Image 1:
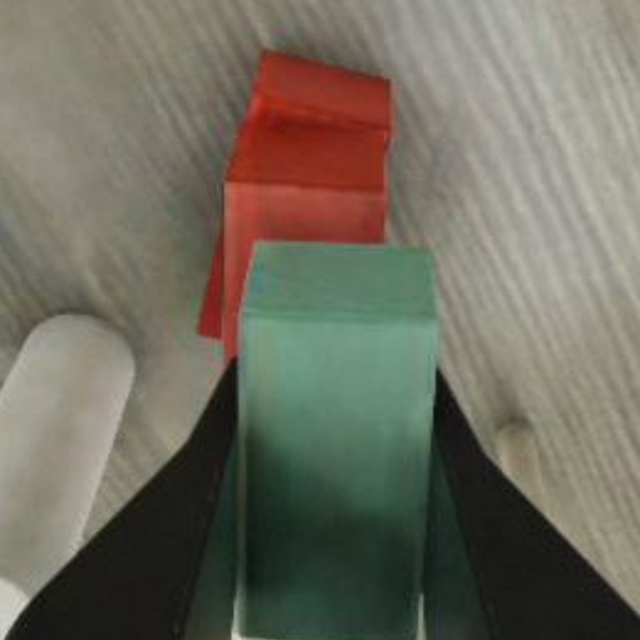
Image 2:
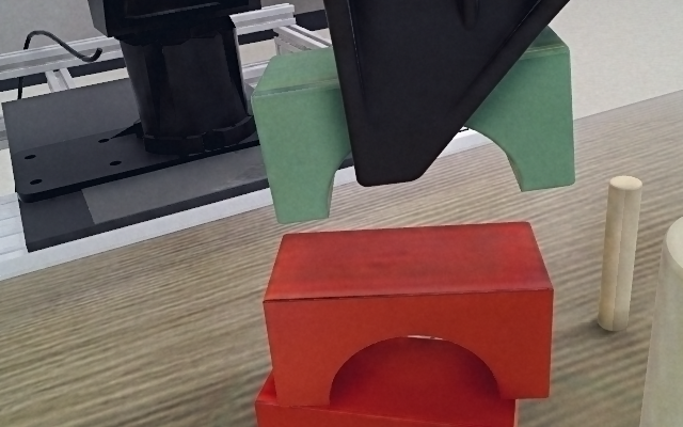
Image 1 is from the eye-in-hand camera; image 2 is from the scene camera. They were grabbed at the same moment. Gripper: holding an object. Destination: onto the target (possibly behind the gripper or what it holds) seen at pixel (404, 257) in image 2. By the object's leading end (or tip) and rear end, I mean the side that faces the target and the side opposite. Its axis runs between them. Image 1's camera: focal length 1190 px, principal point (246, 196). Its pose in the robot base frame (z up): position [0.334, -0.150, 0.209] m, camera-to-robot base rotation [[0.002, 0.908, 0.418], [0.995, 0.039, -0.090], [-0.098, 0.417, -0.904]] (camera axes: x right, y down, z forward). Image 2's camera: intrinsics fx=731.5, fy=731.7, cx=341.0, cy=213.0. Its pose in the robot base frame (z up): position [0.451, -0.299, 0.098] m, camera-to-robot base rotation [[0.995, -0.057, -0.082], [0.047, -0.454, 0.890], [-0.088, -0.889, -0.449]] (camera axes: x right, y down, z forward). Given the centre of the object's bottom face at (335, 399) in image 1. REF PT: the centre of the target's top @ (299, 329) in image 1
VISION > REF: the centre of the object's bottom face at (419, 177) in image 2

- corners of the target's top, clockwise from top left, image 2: (279, 232), (530, 219), (556, 288), (261, 302)
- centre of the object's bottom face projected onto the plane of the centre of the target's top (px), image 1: (338, 351)
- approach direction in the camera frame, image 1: [0.10, -0.42, 0.90]
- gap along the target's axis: 16.0 mm
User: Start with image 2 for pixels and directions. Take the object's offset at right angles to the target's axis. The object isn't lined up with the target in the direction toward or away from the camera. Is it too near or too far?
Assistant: Too far
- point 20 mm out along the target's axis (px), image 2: (399, 175)
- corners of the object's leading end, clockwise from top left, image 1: (253, 237), (429, 244), (410, 547), (251, 537)
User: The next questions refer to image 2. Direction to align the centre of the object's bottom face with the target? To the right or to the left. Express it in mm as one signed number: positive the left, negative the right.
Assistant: 4.3
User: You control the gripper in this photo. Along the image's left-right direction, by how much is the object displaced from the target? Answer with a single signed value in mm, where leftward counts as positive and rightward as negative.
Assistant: -4.3 mm
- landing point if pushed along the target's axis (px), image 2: (422, 240)
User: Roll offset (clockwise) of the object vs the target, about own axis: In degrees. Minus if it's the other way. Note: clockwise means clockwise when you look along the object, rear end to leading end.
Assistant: 0
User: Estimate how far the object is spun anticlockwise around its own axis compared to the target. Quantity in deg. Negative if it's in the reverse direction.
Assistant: 0
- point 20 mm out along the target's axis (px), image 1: (292, 388)
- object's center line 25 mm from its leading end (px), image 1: (332, 477)
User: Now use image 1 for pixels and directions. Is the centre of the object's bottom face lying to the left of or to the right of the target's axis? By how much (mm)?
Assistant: right, 7.7 mm
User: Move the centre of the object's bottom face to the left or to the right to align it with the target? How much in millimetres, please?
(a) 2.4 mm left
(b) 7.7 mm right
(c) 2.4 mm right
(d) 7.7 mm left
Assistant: d
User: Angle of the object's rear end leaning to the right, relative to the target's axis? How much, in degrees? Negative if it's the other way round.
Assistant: 0
